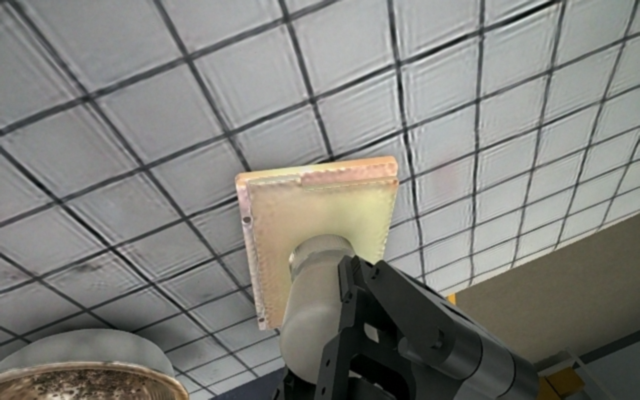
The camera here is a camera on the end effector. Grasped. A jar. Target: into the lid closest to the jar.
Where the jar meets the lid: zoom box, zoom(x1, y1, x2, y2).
zoom(220, 200, 420, 400)
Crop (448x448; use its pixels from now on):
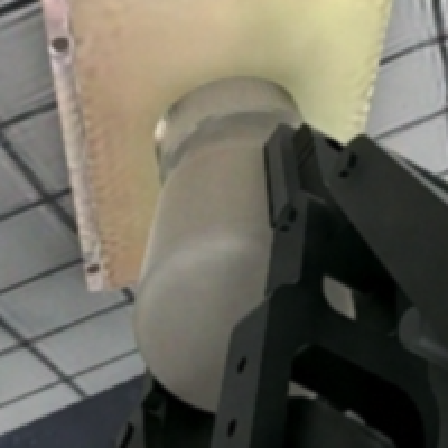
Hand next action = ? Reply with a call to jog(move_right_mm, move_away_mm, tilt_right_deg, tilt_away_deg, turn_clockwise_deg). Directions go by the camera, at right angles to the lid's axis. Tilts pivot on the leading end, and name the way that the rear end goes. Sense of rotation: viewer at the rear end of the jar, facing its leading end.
jog(0.4, 0.1, 11, 24, 0)
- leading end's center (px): (245, 192)
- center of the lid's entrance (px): (237, 162)
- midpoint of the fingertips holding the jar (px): (250, 237)
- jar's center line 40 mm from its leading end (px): (243, 288)
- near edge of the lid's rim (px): (221, 116)
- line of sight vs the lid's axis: 52°
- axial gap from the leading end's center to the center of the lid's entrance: 10.8 mm
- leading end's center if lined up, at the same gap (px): (247, 191)
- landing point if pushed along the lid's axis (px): (236, 163)
